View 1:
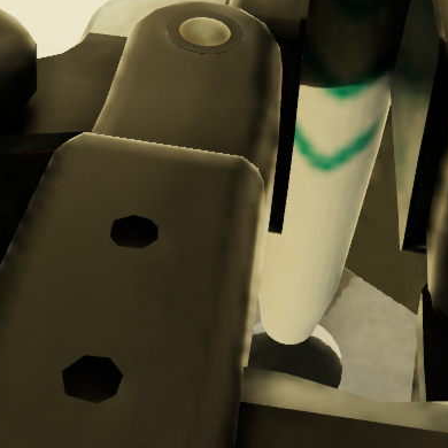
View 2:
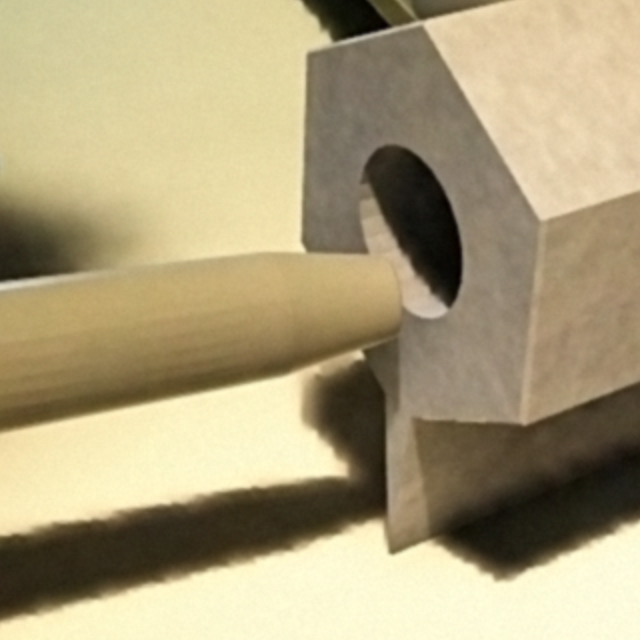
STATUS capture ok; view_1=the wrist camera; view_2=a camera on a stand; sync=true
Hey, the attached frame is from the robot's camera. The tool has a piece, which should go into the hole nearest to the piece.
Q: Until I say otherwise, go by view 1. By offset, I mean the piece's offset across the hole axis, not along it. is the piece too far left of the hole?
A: no
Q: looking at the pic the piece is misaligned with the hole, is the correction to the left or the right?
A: to the left
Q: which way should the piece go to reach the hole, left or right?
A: left
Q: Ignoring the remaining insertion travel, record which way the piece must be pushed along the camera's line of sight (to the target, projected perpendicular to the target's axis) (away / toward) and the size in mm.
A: Toward, 6.3 mm
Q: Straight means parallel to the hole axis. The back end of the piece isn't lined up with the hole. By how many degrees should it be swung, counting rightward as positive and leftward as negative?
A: -12°
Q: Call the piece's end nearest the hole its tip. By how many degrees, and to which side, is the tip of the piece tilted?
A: 12° to the left
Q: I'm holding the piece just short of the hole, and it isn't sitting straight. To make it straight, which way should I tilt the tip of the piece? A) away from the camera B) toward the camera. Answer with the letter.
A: B
